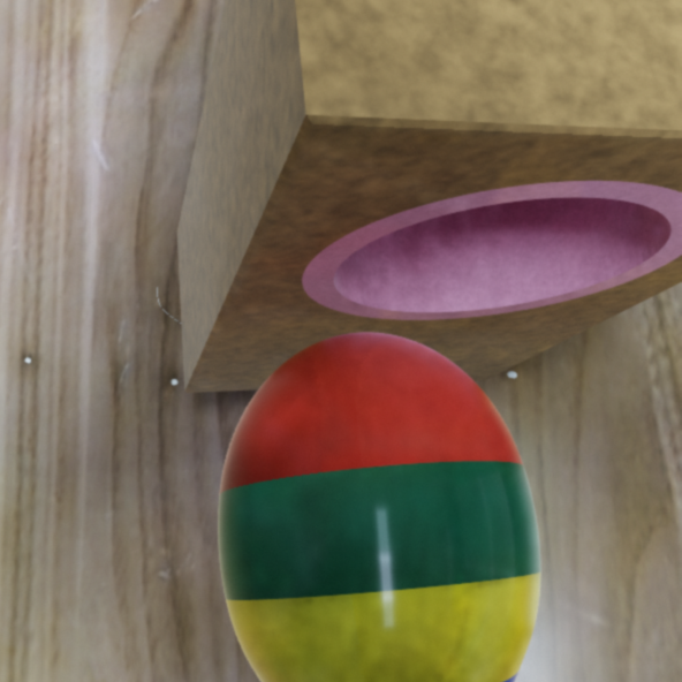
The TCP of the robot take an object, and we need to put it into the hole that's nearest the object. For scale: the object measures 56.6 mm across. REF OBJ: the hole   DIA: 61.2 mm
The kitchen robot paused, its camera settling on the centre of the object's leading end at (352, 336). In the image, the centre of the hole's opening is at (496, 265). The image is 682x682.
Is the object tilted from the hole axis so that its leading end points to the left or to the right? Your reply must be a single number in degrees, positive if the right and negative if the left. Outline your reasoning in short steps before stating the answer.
Leading end at (352, 336)
50 mm back along its center line: (385, 610)
If it were straight, that would be at (380, 611)
The difference has a component of 3.9 px to the right
At about 5.67 px/mm, that's 3.9 / 5.67 = 0.7 mm
Its tail end leans asin(0.7 / 50) = 1° that way, so its leading end points to the left
Answer: -1

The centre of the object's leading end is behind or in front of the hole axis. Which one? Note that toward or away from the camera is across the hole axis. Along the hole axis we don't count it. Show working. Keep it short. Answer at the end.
Leading end at (352, 336), hole at (496, 265)
Gap along the axis ≈ 9.6 mm
Pushed straight in, it lands at (347, 288)
Its miss has a component of 2.9 px away from the viewer
Scale that way ≈ 1.58 px/mm
Offset = 2.9 / 1.58 = 1.8 mm
Answer: behind

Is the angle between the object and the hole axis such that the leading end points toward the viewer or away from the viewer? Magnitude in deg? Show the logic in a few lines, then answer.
If it were straight, the object would be seen about 76° from end-on
It's seen about 77° from end-on
Its tail end leans 77 - 76 = 1° away from the viewer, so its leading end points toward the viewer
Answer: toward, 1 deg
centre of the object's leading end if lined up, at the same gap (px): (504, 314)
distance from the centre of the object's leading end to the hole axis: 28.5 mm
